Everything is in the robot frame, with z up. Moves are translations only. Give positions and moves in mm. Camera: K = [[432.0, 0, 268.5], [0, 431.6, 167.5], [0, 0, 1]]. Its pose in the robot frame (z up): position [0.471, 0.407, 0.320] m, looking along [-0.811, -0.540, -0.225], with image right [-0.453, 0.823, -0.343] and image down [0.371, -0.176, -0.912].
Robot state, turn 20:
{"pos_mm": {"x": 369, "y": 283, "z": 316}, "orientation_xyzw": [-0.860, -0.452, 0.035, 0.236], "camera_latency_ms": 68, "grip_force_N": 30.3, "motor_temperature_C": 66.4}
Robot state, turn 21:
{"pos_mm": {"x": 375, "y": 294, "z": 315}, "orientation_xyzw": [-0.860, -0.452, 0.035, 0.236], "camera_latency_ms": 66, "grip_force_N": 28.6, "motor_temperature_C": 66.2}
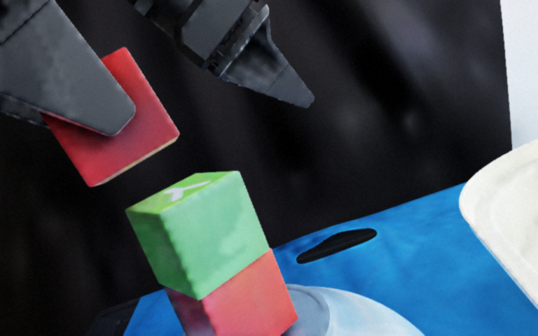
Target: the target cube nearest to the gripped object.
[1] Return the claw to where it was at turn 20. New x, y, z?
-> {"x": 369, "y": 283, "z": 316}

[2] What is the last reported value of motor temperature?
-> 66.2 C
